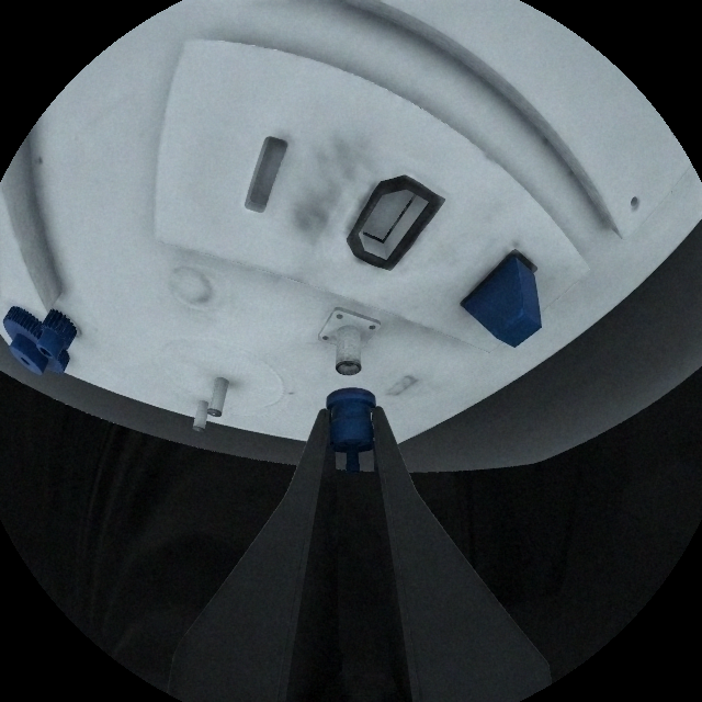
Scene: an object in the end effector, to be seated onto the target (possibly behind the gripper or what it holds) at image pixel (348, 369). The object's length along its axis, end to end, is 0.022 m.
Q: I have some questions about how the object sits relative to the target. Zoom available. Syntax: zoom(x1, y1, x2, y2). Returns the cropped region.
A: zoom(280, 300, 460, 480)
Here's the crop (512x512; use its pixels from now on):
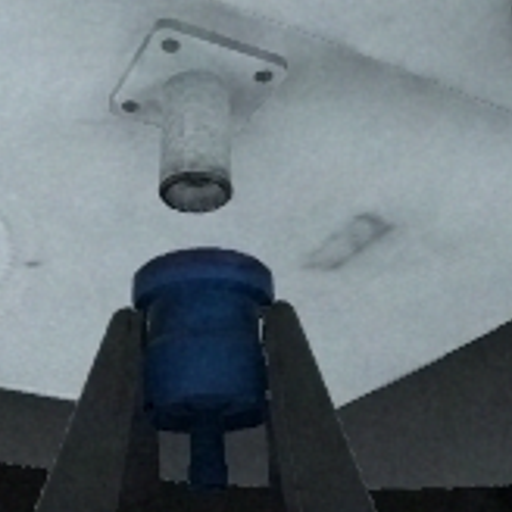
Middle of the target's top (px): [195, 195]
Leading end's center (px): [202, 278]
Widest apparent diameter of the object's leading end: 140 px
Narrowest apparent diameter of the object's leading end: 61 px
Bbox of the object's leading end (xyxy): [132, 245, 272, 306]
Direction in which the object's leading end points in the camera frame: [-0.02, -0.81, 0.59]
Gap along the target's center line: 11.1 mm
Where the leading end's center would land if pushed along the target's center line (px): [202, 187]
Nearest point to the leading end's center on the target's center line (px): [195, 285]
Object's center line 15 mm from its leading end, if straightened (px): [203, 419]

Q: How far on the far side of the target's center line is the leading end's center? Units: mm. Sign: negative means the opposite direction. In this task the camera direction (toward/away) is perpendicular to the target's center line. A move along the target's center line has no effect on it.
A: -1.7

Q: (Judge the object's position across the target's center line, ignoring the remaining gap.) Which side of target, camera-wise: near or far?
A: Near.

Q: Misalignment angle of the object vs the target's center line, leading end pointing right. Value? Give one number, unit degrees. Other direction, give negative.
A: -1
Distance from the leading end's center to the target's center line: 1.8 mm
